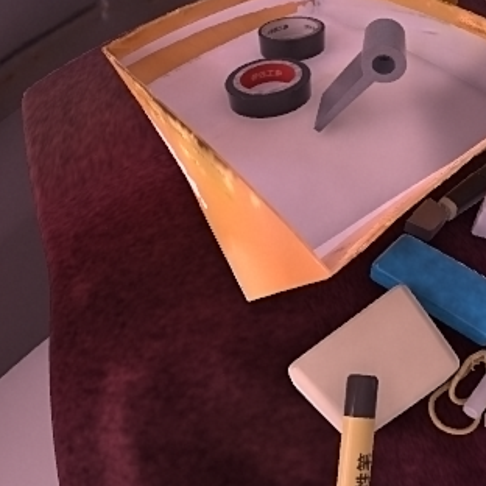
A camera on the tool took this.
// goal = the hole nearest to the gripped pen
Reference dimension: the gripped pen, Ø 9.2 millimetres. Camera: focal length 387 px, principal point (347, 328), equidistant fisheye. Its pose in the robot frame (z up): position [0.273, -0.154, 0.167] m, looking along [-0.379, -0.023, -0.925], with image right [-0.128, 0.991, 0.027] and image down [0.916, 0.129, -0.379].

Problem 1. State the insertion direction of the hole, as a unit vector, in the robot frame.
[-1.00, -0.04, 0.00]
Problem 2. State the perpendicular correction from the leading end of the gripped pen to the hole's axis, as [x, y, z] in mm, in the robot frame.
[0.0, 0.2, -0.4]
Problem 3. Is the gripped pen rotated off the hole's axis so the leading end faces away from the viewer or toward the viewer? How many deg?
13° toward
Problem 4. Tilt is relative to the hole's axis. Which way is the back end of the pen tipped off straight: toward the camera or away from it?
The back end is tipped away from the camera.
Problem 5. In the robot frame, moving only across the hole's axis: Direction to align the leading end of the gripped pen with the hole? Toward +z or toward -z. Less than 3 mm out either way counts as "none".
none
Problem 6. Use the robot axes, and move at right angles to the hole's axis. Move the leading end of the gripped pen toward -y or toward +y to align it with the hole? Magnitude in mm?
0.2 mm +y
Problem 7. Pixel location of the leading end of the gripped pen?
(363, 375)
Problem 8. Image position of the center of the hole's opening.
(383, 64)
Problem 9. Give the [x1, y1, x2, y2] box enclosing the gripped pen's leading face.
[347, 373, 378, 376]
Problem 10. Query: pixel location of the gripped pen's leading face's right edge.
(379, 376)
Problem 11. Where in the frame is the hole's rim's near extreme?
(384, 55)
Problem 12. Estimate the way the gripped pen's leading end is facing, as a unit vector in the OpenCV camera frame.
[0.09, -0.98, 0.17]
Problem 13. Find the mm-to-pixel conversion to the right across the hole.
1.8
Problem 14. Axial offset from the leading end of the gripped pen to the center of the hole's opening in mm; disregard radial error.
170.3 mm
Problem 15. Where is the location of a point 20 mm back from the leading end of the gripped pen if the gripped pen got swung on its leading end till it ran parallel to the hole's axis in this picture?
(357, 444)
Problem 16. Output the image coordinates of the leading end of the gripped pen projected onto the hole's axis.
(363, 375)
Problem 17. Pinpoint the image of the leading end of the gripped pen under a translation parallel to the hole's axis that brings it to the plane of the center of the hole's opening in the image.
(383, 64)
